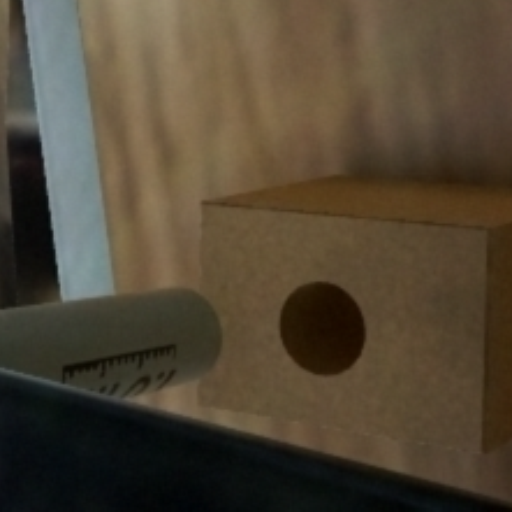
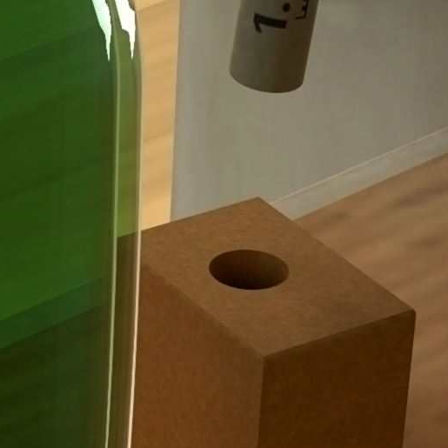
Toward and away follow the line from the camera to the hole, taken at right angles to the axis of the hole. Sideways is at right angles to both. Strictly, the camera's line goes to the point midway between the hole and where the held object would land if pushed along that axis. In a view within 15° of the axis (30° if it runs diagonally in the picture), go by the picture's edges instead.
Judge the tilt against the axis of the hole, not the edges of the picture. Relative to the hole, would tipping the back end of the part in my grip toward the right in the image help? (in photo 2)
No
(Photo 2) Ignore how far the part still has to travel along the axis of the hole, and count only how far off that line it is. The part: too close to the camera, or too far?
Too far
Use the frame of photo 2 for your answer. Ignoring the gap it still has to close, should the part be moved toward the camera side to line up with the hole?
Yes
